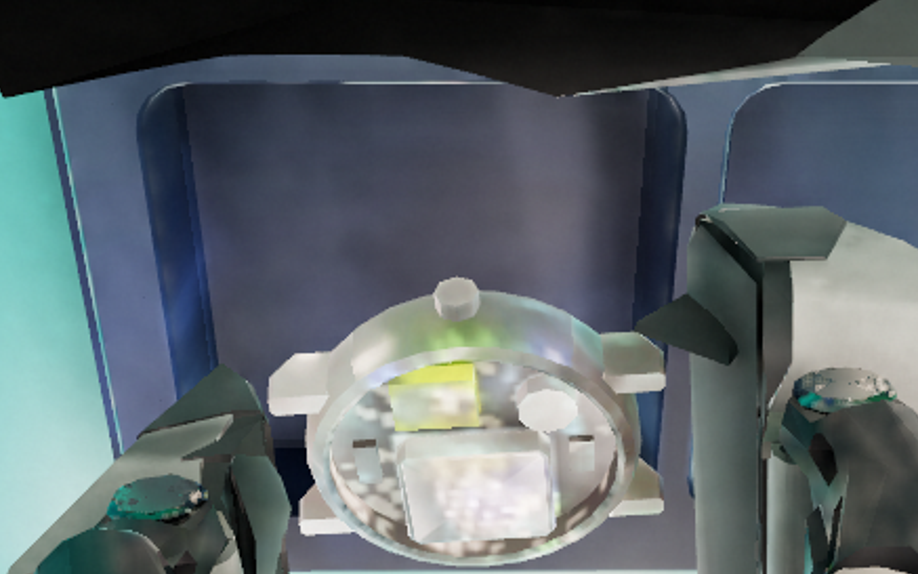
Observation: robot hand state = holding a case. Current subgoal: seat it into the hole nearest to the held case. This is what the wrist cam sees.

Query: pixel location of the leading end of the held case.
(473, 403)
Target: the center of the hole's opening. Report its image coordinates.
(418, 321)
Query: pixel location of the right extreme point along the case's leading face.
(630, 406)
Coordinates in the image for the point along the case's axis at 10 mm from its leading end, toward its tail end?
(473, 467)
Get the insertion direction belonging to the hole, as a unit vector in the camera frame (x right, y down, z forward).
[0.00, -0.61, 0.79]
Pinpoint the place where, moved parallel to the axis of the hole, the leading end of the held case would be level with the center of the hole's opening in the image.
(473, 320)
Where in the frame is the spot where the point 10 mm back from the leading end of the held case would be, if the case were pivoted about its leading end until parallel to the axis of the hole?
(472, 457)
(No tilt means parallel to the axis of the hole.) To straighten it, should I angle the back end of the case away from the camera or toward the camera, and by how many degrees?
Toward the camera, 8 degrees
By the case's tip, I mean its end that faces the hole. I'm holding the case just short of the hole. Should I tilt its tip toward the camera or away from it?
Away from the camera.
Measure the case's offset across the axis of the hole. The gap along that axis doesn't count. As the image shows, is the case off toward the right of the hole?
Yes
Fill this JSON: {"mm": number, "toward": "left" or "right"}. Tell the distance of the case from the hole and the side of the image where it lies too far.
{"mm": 6.9, "toward": "right"}
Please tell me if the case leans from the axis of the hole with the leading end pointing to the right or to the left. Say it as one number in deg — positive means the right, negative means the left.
-1
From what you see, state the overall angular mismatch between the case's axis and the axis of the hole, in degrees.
8°
